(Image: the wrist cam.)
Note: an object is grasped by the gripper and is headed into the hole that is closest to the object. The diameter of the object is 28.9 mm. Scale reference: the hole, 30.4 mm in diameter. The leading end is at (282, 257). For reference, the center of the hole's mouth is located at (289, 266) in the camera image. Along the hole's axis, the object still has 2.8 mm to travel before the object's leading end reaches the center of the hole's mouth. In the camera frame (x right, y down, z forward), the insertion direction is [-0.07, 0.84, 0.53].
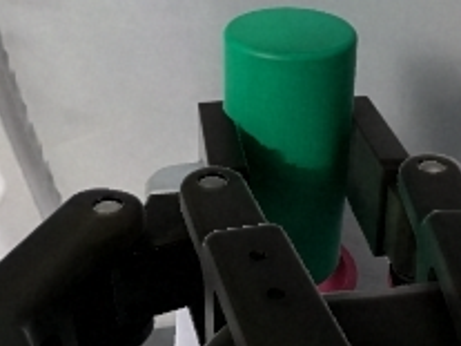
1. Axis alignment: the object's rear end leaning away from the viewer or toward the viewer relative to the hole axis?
Away
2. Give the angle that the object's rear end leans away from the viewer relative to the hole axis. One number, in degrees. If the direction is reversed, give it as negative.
3
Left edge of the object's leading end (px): (226, 251)
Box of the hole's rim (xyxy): [230, 227, 347, 309]
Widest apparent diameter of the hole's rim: 118 px
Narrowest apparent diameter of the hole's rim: 80 px
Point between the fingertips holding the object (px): (282, 140)
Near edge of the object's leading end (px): (274, 295)
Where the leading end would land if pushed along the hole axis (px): (280, 265)
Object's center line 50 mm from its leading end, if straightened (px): (312, 85)
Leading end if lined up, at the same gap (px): (290, 258)
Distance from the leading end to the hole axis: 2.2 mm
